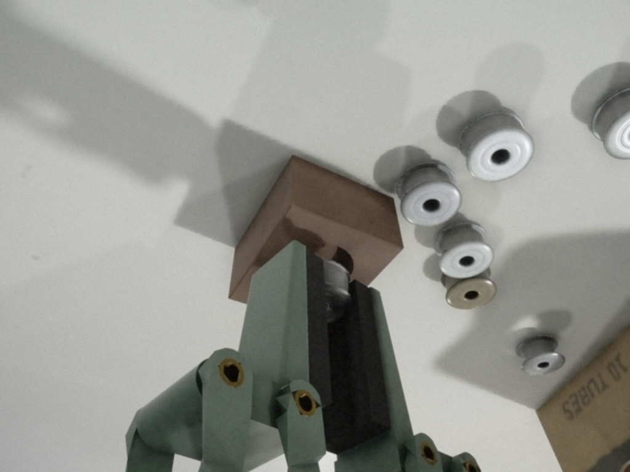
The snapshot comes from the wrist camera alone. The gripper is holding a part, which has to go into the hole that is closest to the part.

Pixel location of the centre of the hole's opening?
(319, 267)
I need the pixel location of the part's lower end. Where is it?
(317, 278)
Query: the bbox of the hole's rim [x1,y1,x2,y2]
[285, 242, 353, 288]
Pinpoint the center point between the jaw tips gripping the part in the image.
(317, 290)
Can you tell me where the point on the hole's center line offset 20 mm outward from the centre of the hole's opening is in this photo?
(321, 312)
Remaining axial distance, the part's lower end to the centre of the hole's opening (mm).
8 mm
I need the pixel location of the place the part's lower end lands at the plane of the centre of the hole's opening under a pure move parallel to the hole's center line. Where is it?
(317, 260)
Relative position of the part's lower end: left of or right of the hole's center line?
Left
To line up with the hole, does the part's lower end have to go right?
Yes
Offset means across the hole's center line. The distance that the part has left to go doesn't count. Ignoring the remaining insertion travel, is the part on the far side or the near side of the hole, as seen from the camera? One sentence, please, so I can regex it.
It is on the near side.
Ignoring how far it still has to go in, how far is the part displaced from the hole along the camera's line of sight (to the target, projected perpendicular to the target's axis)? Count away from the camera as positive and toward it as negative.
-4 mm
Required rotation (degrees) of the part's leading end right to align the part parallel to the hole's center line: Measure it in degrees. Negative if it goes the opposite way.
0
